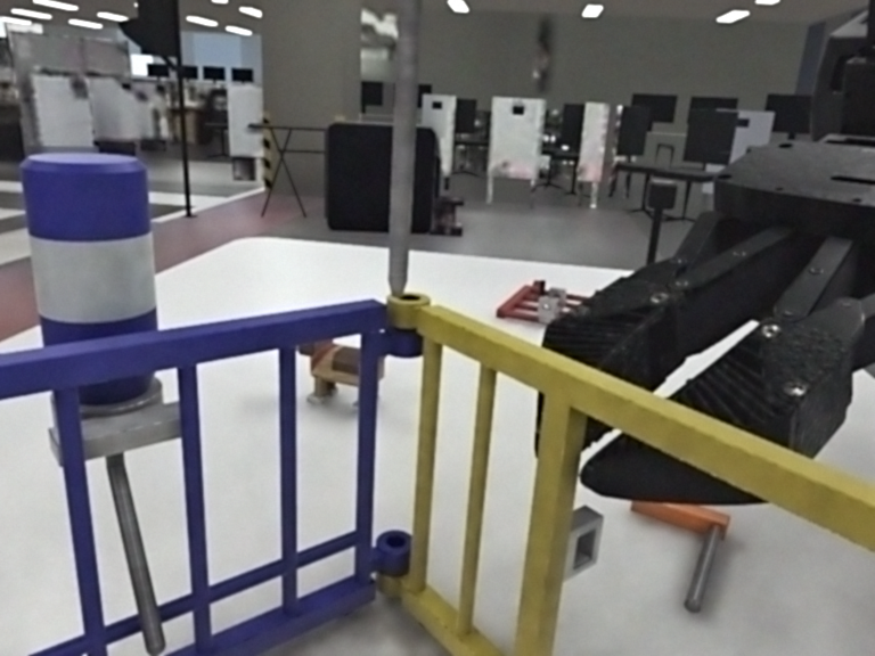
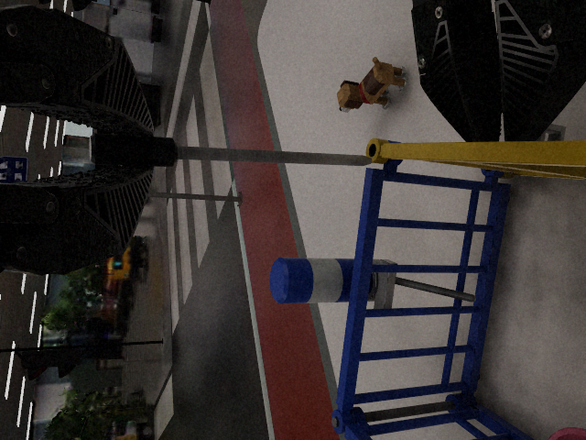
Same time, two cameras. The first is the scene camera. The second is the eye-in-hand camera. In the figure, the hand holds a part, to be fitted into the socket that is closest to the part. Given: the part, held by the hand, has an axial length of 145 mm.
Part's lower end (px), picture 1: [397, 295]
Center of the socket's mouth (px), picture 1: [408, 297]
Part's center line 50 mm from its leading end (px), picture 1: [404, 125]
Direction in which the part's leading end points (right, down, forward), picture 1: [-0.07, 0.90, 0.42]
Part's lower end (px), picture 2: [370, 161]
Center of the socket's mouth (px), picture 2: [372, 150]
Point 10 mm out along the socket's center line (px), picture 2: [357, 148]
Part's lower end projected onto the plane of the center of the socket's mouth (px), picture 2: [373, 161]
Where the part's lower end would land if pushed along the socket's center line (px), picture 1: [396, 302]
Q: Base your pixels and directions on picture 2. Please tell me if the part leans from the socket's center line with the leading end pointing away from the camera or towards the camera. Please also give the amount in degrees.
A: Away, 5°
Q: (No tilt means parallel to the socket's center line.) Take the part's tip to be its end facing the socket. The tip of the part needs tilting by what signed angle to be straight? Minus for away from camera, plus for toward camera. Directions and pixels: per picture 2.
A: +5°
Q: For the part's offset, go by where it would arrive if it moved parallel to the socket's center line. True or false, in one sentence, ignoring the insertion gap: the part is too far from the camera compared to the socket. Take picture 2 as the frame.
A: False, it is not too far from the camera.
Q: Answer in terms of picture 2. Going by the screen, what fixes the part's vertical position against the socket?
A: Bring it higher
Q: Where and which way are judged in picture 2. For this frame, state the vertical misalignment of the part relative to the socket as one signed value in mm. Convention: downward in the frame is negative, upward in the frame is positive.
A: -6 mm
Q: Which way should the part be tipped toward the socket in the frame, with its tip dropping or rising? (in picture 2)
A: dropping
